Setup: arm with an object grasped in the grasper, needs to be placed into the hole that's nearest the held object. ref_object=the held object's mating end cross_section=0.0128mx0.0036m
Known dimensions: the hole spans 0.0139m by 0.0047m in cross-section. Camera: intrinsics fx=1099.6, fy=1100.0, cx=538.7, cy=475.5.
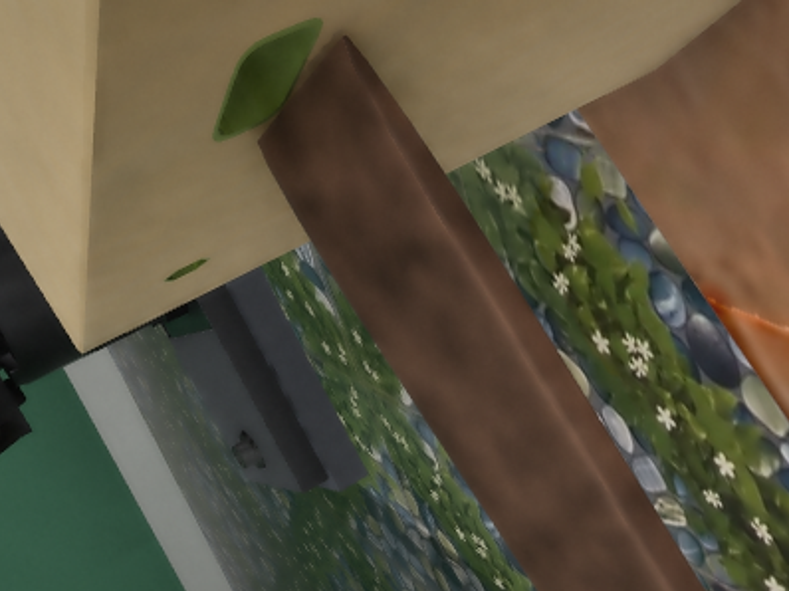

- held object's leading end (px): (298, 92)
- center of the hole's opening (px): (263, 86)
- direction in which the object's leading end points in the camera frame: [-0.53, -0.83, -0.16]
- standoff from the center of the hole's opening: 0.8 mm
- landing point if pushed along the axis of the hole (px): (291, 79)
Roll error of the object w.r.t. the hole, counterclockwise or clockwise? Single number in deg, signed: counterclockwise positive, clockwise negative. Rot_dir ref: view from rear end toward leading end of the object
-16
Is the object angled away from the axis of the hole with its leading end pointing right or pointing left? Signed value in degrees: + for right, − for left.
-3
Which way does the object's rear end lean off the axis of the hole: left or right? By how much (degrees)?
3° right
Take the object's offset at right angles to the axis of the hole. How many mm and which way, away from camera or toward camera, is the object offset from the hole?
1.6 mm away from the camera.
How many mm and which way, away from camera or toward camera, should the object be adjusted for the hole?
1.6 mm toward the camera.
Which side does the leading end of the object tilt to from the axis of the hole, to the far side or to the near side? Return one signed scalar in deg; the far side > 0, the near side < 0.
0
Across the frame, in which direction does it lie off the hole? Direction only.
right
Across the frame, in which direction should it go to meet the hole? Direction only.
left
